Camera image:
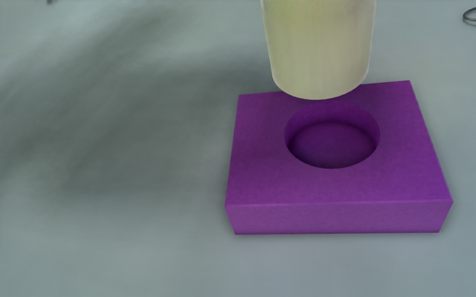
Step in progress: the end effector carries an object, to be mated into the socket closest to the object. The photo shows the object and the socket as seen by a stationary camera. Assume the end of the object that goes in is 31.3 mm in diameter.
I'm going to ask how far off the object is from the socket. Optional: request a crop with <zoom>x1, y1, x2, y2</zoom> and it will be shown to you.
<zoom>200, 0, 420, 220</zoom>
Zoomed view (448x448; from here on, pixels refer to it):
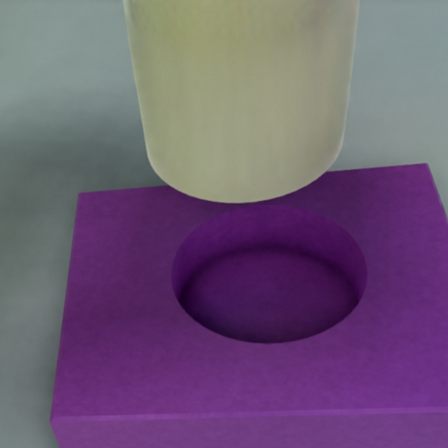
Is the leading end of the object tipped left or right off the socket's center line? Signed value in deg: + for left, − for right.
0.0
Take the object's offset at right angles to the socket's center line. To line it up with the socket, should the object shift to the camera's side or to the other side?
the camera's side
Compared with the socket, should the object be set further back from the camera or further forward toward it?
Further forward
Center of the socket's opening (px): [265, 268]
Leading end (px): [242, 150]
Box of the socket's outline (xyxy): [171, 205, 367, 343]
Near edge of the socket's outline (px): [267, 344]
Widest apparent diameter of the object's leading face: 182 px
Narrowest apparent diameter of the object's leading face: 111 px
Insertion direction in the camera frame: [0.18, 0.65, 0.74]
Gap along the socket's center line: 24.4 mm
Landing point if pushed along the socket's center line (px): [244, 254]
